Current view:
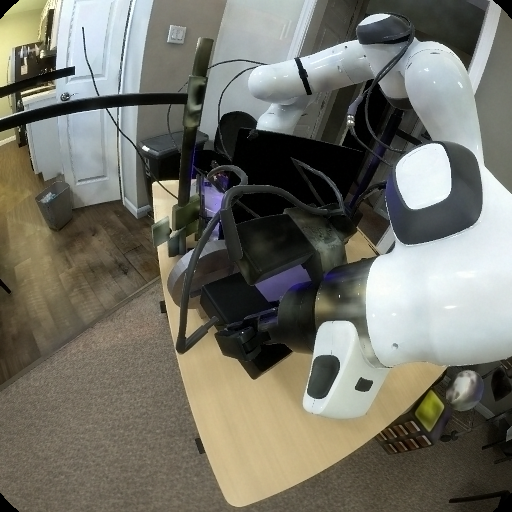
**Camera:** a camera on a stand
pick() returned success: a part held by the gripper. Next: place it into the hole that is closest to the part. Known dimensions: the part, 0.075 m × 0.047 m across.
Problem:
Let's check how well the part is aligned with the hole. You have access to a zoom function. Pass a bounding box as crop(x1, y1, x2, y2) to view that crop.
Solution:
crop(140, 210, 300, 370)
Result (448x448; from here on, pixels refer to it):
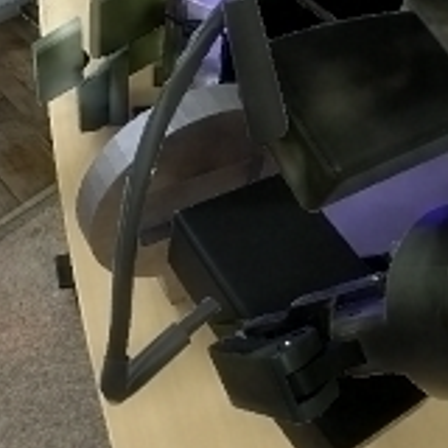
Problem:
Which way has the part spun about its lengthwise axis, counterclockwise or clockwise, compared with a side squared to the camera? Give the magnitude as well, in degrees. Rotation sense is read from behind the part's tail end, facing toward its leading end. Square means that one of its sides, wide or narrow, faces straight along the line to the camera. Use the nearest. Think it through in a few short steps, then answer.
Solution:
Across its leading end, its midline runs from (168, 234) to (277, 191)
Square to the camera, that would run from (172, 249) to (278, 174)
So it's rolled about 29° clockwise
=> clockwise, 29 degrees
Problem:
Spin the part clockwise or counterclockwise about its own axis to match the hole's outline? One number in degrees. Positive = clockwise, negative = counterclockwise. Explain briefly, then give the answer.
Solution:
Across its leading end, its midline runs from (168, 234) to (277, 191)
Matched to the hole, that would run from (168, 236) to (278, 189)
So it's rolled about 3° clockwise
=> -3
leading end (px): (225, 212)
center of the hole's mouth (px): (202, 201)
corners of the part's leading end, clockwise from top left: (172, 209), (286, 166), (269, 214), (164, 257)
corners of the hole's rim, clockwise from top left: (141, 195), (266, 152), (253, 205), (140, 248)
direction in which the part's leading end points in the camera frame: [-0.59, -0.68, 0.45]
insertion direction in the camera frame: [-0.56, -0.66, 0.50]
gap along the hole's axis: 15.7 mm
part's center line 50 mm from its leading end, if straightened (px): (273, 281)
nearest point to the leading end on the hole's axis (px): (215, 221)
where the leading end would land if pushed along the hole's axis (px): (211, 191)
